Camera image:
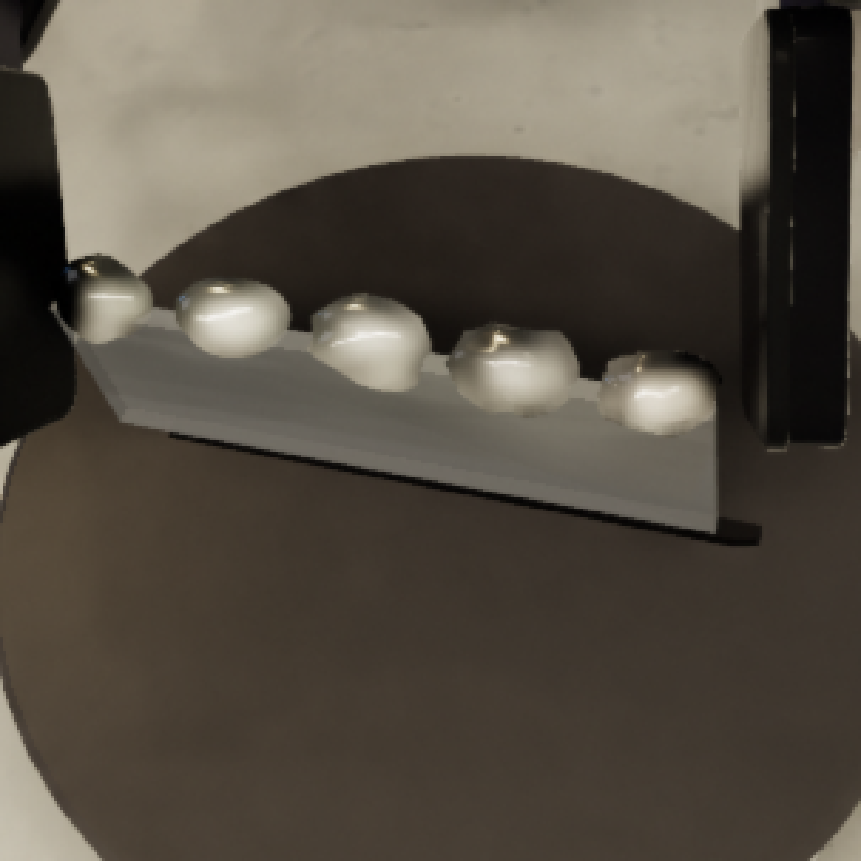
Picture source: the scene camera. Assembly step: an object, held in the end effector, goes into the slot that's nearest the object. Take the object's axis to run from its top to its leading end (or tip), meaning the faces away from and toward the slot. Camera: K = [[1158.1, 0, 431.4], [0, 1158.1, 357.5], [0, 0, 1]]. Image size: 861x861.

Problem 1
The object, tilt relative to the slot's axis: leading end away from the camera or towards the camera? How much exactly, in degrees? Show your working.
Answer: If it were straight, the object would be seen about 31° from end-on
It's seen about 23° from end-on
Its top leans 31 - 23 = 8° towards the camera, so its leading end points away from the camera
Answer: 8° away

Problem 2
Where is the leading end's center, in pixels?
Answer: (407, 468)

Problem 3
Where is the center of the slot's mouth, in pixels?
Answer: (452, 477)

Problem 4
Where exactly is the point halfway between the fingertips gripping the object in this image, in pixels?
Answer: (376, 512)

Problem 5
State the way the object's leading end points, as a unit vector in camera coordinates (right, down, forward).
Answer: [0.08, 0.47, 0.88]

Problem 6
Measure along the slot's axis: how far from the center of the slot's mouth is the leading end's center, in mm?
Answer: 3.8 mm

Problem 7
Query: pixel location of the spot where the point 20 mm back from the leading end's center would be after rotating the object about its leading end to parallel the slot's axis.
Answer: (393, 375)

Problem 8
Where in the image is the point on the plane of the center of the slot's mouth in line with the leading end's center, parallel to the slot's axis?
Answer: (410, 483)
